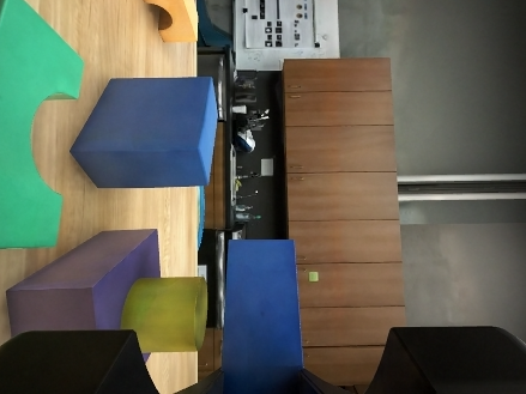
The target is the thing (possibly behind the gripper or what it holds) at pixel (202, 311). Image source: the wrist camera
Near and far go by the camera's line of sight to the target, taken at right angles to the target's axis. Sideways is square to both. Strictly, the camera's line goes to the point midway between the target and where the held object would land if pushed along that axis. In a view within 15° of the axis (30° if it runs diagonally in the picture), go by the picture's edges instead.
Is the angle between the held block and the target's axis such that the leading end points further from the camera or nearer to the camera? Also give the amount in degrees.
Nearer, 1°

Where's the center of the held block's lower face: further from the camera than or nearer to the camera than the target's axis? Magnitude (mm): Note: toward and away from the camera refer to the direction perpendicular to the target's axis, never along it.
Hard to tell from this view: somewhere between 5.0 mm nearer and 11.0 mm further. I'd look again from closer, or from another side.

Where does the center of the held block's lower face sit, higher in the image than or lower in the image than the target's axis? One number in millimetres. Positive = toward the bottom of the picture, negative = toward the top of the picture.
5.4

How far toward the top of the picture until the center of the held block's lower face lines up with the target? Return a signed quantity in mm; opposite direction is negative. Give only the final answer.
5.4
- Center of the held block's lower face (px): (230, 321)
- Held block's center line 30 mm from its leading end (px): (281, 321)
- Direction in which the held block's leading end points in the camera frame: [-1.00, 0.00, -0.01]
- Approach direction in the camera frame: [-1.00, 0.02, 0.00]
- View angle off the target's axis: 79°
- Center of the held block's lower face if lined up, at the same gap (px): (229, 311)
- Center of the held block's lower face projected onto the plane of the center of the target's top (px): (203, 322)
